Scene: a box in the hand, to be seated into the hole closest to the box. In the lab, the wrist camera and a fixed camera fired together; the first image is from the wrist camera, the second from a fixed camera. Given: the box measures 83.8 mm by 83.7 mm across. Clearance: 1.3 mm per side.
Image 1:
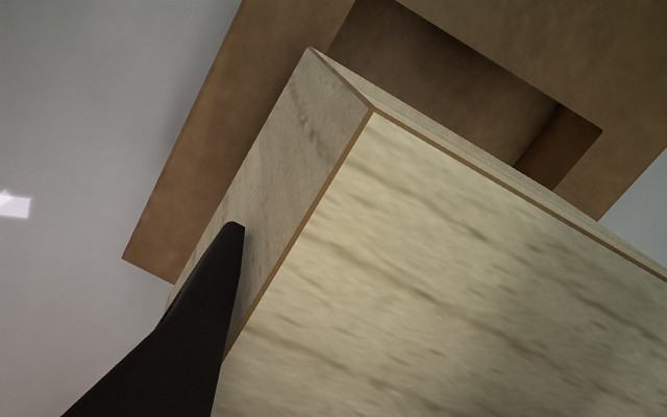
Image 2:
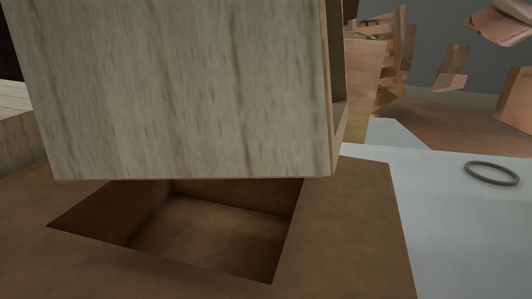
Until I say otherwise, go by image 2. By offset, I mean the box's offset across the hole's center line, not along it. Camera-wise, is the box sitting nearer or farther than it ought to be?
nearer

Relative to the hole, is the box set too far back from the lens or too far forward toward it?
Too far forward toward the lens, 13.9 mm.

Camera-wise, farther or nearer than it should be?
Nearer

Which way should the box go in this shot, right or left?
It should go left.

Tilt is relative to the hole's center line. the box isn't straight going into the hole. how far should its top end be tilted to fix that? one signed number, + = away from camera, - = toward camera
-12°

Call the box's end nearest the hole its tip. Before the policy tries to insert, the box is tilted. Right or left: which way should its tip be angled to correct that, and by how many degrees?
Left, 8 degrees

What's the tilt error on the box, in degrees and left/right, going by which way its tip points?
8° right

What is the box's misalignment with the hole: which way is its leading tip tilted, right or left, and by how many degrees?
Right, 8 degrees
